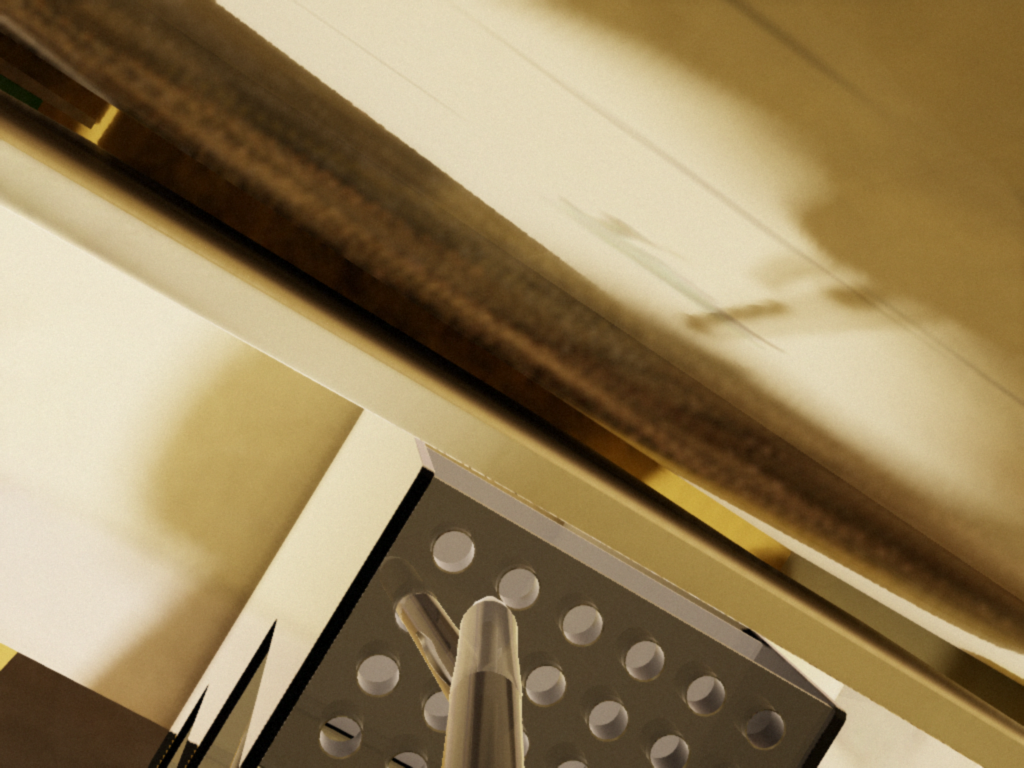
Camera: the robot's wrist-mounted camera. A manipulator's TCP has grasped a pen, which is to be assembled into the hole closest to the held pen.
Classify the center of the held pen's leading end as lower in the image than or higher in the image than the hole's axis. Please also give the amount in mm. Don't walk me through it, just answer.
Higher, 6.7 mm

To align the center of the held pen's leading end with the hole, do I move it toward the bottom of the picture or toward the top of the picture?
Down

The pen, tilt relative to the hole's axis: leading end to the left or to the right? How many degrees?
Right, 8 deg

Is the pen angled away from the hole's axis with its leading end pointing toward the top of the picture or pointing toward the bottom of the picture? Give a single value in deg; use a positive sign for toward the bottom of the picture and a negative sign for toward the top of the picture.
1

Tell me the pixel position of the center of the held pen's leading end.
[489, 603]

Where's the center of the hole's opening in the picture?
[453, 551]

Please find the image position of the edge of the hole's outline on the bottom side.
[453, 572]

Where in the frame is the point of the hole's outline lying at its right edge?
[474, 551]

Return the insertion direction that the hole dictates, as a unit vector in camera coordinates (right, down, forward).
[-0.15, -0.09, 0.99]

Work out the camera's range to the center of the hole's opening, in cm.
28.8 cm

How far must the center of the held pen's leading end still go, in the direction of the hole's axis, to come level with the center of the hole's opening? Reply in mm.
Unclear from nearly end-on: about 64 to 94 mm. A side view would help.

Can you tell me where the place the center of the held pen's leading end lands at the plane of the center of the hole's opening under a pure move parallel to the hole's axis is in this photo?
[455, 526]

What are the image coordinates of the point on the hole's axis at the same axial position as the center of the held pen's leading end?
[486, 637]

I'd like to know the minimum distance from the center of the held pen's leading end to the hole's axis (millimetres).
6.7 mm
